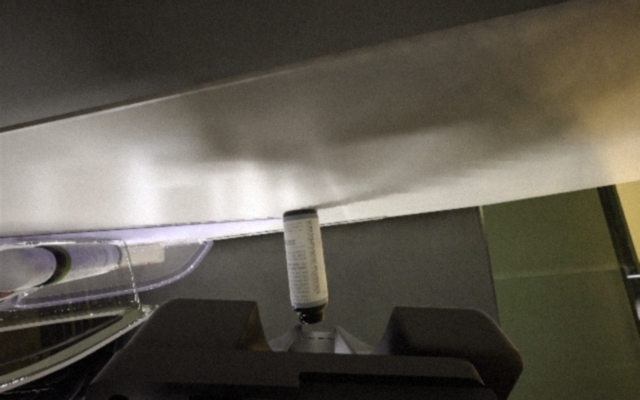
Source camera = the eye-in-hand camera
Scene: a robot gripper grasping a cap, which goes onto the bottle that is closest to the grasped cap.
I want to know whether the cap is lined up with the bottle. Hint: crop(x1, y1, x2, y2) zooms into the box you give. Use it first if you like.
crop(260, 280, 360, 380)
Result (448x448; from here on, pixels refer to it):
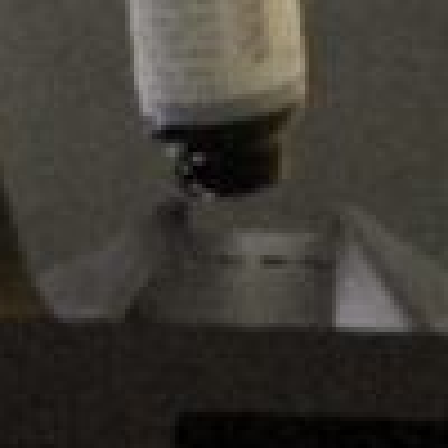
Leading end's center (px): (261, 234)
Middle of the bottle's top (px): (232, 175)
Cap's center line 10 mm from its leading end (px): (258, 319)
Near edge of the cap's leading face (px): (267, 232)
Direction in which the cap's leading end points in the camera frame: [0.04, -0.86, 0.51]
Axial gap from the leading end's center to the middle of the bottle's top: 7.6 mm
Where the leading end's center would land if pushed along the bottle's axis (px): (254, 177)

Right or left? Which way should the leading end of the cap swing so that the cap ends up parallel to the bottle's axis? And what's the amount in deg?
Left, 10 degrees

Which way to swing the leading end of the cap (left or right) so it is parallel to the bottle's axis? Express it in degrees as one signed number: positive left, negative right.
10

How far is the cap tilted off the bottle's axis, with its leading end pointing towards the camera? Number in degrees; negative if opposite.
-23
